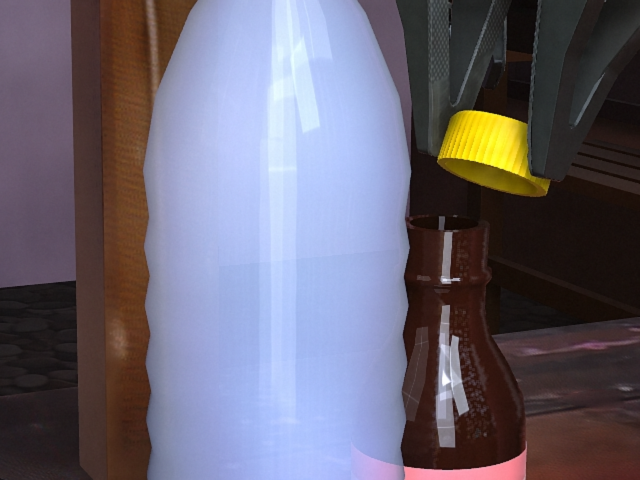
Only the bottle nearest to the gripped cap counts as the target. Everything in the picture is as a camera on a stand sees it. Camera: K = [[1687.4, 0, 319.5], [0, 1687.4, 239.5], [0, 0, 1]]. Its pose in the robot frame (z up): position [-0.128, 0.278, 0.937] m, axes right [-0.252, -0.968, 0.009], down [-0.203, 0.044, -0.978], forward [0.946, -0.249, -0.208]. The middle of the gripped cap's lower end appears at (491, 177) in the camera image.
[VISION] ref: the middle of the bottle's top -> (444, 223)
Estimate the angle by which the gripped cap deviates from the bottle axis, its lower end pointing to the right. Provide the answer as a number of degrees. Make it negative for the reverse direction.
-15
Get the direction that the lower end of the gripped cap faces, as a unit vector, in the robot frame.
[-0.24, 0.37, -0.90]
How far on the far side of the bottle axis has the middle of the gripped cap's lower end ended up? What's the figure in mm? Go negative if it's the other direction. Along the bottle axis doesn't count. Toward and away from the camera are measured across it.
-2
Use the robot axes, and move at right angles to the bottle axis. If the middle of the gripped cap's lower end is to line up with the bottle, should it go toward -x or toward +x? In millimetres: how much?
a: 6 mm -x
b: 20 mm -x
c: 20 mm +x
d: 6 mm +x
d
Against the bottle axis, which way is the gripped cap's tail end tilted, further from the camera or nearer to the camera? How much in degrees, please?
Further, 21°
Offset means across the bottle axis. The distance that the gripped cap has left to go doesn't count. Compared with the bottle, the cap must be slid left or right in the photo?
Left
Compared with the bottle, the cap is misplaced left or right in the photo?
Right
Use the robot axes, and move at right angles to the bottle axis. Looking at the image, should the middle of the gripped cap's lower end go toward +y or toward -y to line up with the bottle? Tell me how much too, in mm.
+y, 11 mm
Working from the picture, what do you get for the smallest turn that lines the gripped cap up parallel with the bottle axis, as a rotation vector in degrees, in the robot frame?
[-22, -14, 0]
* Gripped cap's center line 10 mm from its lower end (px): (502, 143)
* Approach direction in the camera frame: [-0.01, 0.98, 0.21]
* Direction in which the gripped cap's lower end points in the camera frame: [-0.30, 0.94, -0.13]
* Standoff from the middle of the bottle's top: 13 mm
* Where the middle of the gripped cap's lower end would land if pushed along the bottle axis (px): (490, 225)
